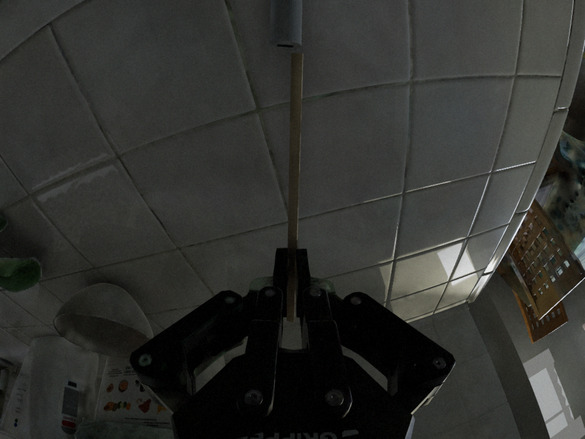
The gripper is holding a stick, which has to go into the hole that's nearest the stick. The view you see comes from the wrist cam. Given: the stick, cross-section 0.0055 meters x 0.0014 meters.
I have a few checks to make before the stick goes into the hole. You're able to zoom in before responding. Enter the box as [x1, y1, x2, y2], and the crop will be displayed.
[250, 20, 350, 120]
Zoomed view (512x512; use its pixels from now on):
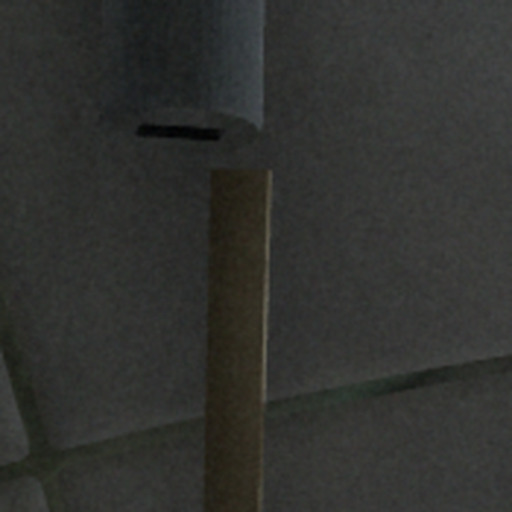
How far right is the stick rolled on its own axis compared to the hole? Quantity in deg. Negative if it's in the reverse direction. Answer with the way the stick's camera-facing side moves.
-25.2
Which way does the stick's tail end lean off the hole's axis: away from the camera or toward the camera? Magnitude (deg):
Away, 12.3°
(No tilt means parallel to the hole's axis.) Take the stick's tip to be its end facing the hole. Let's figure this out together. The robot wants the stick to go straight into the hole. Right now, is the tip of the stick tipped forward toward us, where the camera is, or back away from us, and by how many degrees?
Forward toward us, 12.3 degrees.
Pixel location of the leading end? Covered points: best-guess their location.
(240, 169)
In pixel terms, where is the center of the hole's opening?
(179, 132)
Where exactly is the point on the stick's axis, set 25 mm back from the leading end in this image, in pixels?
(234, 430)
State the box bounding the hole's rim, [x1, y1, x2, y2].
[133, 123, 226, 141]
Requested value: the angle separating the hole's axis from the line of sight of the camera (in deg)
72.3°
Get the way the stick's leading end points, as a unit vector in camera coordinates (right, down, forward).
[0.02, -0.88, -0.47]
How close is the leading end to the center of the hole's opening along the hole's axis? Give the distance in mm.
3.8 mm
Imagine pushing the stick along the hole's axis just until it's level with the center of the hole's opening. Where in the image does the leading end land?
(241, 131)
